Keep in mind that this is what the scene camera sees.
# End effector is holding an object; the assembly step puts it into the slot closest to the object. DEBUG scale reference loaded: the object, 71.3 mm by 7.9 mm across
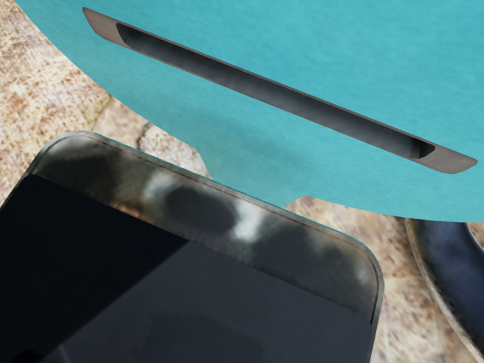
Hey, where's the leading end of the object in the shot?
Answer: (218, 185)

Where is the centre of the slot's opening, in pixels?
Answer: (266, 91)

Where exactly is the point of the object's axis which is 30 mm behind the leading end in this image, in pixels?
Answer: (145, 349)

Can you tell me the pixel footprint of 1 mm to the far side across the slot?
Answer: 2.2

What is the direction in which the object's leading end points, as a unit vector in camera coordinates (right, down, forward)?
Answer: [0.36, -0.82, 0.44]

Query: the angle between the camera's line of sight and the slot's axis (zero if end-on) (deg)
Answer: 62 degrees

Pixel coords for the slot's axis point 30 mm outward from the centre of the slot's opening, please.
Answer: (206, 224)

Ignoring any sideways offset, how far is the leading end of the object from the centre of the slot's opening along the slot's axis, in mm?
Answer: 21.5 mm

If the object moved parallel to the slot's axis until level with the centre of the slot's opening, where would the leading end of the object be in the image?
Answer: (258, 99)

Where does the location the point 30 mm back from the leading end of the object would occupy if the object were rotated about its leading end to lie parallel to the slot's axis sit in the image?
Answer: (143, 349)

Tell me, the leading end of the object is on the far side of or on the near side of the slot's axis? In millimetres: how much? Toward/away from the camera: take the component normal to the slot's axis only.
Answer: far side, 5.3 mm

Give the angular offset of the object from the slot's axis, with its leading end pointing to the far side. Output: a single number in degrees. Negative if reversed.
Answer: -1

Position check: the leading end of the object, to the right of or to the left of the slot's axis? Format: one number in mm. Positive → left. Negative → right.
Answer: +1.0

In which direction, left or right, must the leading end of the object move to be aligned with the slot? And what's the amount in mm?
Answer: right, 1.0 mm

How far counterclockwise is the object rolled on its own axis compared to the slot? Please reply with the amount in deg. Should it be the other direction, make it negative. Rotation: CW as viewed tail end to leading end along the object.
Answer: +2

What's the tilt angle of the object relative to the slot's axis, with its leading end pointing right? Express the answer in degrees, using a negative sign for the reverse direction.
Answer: -1

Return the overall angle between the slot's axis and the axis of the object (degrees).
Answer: 2 degrees
